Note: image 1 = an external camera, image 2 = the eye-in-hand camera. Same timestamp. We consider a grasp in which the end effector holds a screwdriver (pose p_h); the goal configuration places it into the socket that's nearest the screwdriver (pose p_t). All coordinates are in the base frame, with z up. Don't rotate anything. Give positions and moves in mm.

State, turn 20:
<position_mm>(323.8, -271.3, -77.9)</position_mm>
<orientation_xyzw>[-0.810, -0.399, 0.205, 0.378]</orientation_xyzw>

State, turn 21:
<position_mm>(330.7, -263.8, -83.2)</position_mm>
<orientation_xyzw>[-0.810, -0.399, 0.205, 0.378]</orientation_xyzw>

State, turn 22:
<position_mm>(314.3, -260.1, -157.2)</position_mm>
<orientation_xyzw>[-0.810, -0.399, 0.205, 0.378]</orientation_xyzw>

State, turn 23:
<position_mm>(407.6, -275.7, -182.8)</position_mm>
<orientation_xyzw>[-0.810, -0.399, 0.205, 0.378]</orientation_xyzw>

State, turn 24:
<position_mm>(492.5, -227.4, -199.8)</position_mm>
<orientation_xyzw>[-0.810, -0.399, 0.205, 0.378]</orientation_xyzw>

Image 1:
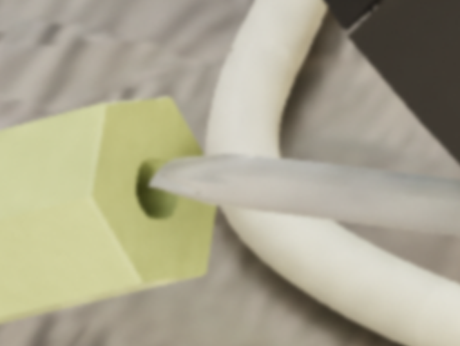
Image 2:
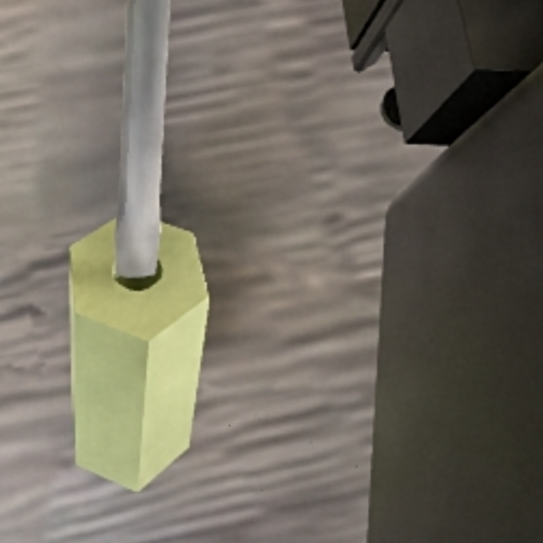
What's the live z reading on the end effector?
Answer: -199.8
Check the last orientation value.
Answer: [-0.810, -0.399, 0.205, 0.378]
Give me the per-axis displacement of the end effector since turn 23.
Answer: (84.9, 48.3, -17.0)
